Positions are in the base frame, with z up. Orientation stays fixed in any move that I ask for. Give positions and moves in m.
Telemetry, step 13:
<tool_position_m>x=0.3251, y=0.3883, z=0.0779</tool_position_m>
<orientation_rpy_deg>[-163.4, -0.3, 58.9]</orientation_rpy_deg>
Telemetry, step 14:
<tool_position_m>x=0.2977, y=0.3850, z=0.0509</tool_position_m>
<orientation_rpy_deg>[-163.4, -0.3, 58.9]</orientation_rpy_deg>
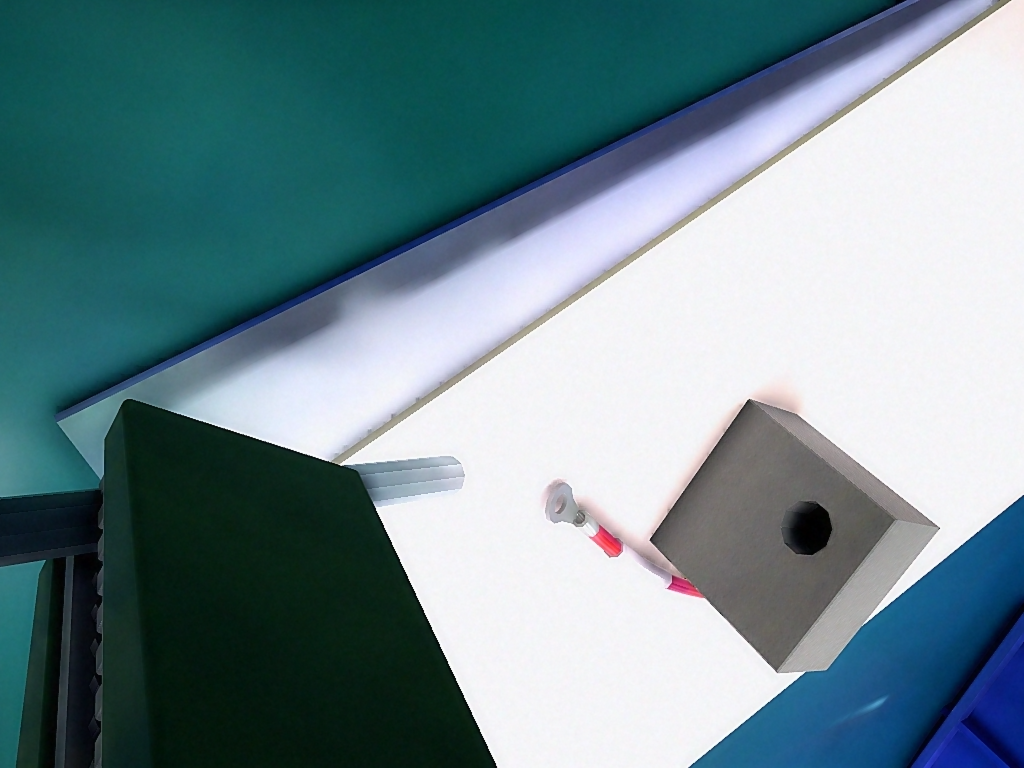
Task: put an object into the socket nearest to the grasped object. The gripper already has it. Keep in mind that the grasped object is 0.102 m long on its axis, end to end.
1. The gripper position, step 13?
x=0.3251, y=0.3883, z=0.0779

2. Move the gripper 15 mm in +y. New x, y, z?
x=0.2977, y=0.4000, z=0.0509
